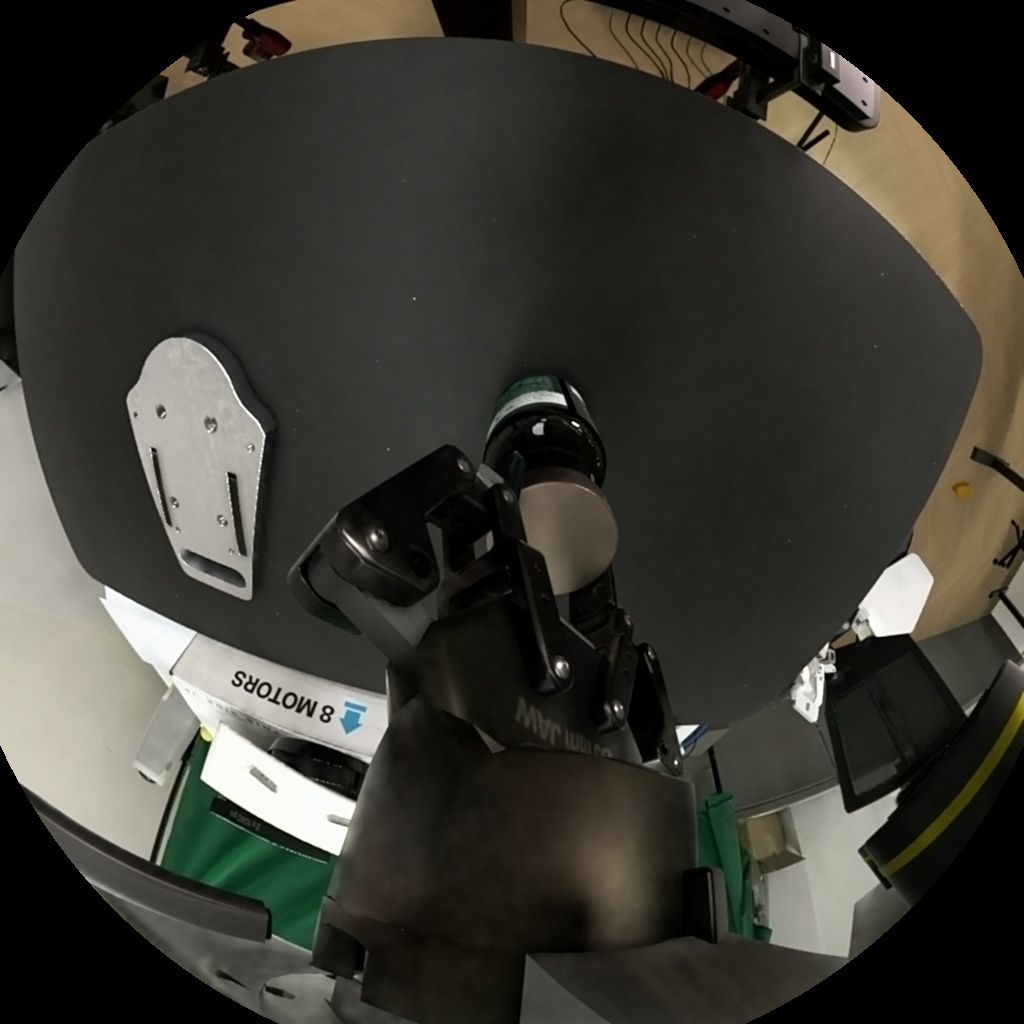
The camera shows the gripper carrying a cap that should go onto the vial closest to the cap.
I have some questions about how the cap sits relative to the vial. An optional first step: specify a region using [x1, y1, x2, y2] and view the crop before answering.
[410, 430, 670, 690]
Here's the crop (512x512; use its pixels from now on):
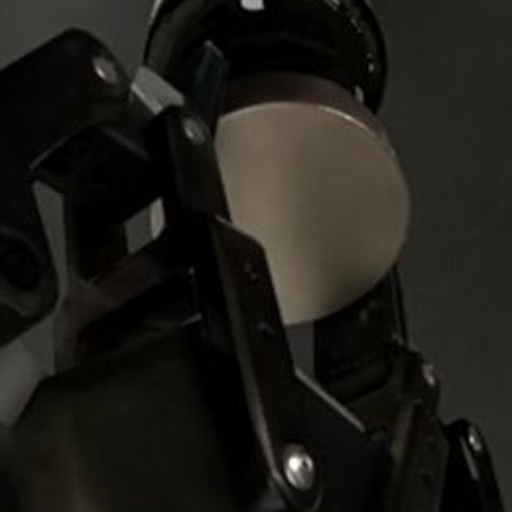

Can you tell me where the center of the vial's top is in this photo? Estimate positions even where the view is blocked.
(271, 129)

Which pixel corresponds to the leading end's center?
(275, 183)

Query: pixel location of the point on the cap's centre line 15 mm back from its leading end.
(279, 217)

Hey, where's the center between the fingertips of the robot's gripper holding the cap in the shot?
(276, 164)

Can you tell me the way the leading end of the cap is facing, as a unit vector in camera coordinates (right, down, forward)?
[0.03, -0.45, 0.89]

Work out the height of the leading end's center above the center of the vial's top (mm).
5.3 mm

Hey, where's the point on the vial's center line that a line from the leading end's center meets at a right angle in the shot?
(272, 141)

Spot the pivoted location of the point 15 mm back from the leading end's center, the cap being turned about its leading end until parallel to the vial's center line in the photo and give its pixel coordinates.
(279, 222)

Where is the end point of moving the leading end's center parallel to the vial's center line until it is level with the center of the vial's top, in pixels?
(274, 170)

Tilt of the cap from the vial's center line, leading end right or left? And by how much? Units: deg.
Left, 1°

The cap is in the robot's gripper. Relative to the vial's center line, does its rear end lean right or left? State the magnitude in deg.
Right, 1°

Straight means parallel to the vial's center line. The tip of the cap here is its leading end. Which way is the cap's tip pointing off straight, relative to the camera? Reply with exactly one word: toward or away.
away

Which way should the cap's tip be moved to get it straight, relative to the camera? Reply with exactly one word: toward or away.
toward

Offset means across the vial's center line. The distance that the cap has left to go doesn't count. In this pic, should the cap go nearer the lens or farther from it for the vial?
Nearer

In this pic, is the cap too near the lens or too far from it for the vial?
Too far
